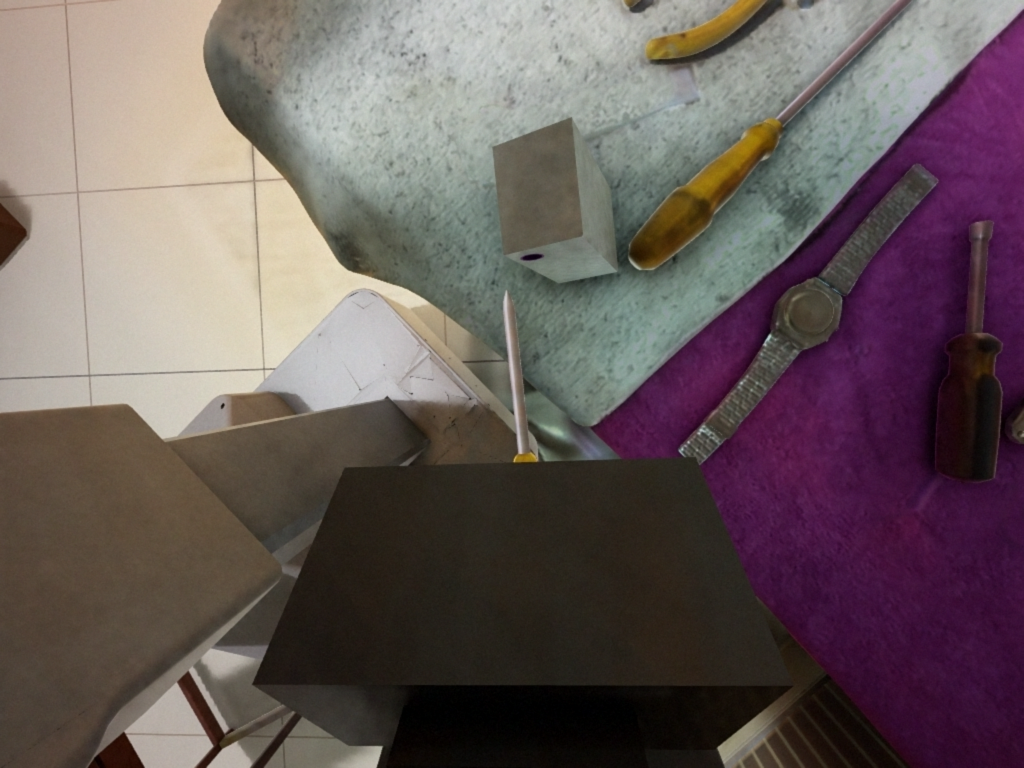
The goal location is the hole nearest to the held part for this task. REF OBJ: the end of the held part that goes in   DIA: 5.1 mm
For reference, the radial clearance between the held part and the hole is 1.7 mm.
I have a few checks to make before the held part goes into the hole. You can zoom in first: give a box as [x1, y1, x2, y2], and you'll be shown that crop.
[430, 240, 570, 380]
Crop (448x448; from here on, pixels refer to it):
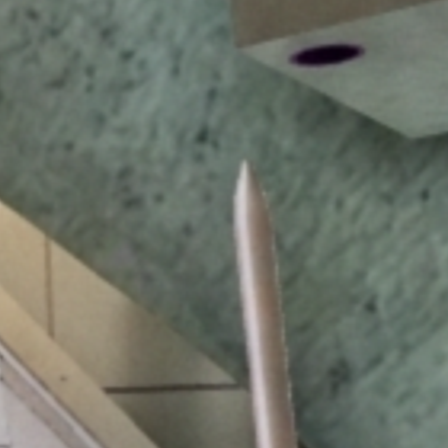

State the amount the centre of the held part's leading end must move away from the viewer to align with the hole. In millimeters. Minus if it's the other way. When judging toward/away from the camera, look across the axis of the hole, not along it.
+1

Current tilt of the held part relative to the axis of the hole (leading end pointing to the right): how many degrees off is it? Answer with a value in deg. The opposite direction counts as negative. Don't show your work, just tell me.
0

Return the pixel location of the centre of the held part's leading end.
[246, 160]

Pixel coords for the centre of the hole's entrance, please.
[326, 55]

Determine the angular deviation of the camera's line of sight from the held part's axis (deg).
72

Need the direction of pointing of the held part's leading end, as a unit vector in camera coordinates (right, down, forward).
[-0.10, -0.99, 0.08]

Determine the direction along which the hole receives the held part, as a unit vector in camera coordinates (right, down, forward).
[-0.10, -0.99, -0.02]

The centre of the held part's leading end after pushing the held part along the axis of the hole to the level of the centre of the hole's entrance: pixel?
[236, 63]
